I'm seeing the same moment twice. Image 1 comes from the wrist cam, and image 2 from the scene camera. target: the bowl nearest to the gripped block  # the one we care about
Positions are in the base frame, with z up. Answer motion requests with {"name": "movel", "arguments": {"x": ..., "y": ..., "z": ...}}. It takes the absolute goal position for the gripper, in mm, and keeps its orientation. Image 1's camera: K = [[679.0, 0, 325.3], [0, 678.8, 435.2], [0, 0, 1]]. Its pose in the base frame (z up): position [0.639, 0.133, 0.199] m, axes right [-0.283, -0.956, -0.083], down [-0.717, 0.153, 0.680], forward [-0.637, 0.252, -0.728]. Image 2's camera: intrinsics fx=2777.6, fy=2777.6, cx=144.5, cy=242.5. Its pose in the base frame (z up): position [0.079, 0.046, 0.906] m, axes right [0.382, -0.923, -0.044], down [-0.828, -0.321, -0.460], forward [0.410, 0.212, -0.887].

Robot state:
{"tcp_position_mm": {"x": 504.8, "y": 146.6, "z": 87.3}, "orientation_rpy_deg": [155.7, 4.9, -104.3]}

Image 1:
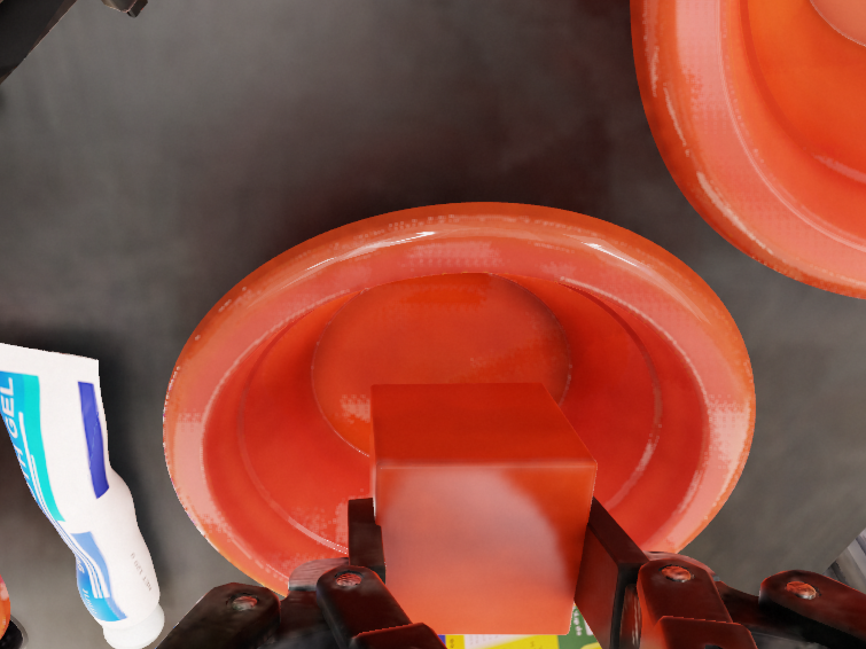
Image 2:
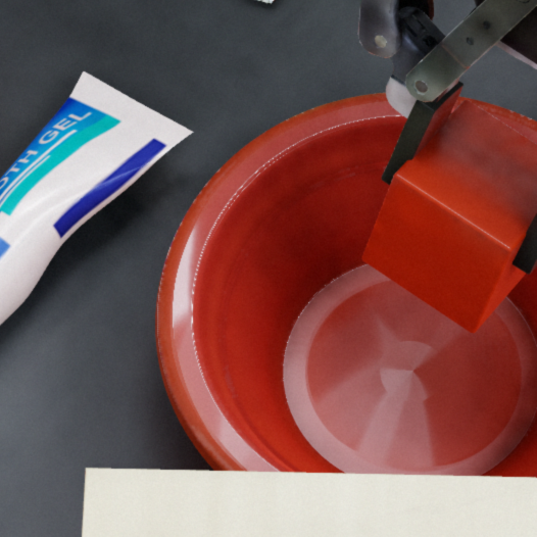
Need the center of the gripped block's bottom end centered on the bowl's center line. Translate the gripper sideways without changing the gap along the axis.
{"name": "movel", "arguments": {"x": 485.9, "y": 151.8, "z": 87.3}}
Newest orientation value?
[155.7, 4.9, -104.3]
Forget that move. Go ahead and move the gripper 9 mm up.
{"name": "movel", "arguments": {"x": 504.8, "y": 146.6, "z": 96.3}}
